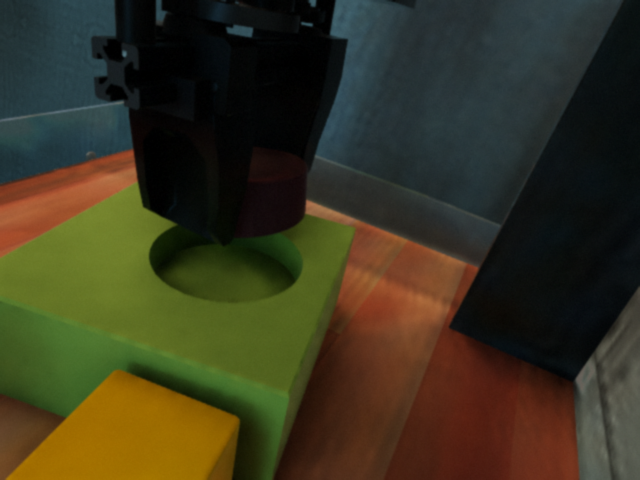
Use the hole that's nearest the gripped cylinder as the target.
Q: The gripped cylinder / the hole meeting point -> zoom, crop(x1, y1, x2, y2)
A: crop(80, 80, 370, 370)
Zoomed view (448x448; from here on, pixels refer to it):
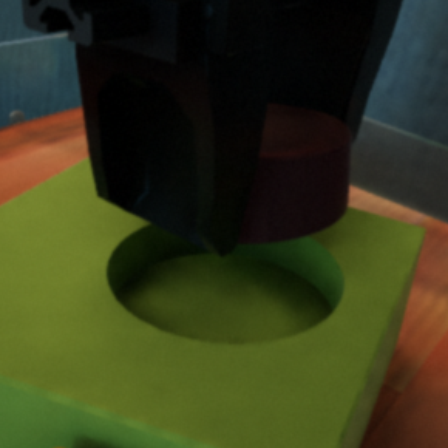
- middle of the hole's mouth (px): (230, 269)
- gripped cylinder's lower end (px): (249, 203)
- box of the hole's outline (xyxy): [106, 213, 344, 343]
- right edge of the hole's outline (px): (343, 279)
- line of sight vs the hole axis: 57°
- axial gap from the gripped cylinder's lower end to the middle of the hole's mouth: 2.8 mm
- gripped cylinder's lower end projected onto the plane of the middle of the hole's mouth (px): (248, 215)

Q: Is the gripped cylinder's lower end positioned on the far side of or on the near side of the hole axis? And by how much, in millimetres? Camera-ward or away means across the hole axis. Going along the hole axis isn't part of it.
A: far side, 20.8 mm

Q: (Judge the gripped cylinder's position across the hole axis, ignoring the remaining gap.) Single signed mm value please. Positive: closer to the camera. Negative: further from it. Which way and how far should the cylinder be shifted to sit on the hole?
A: 20.8

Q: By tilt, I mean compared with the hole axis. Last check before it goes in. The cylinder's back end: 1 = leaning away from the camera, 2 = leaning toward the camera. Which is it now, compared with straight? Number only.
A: 1

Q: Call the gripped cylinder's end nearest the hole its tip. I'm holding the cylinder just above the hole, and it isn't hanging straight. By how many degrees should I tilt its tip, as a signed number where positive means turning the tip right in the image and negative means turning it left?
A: -6°

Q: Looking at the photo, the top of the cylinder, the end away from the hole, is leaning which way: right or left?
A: left

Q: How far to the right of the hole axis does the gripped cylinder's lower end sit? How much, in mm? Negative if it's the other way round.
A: 2.4

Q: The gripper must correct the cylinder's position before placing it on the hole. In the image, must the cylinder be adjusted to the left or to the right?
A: To the left
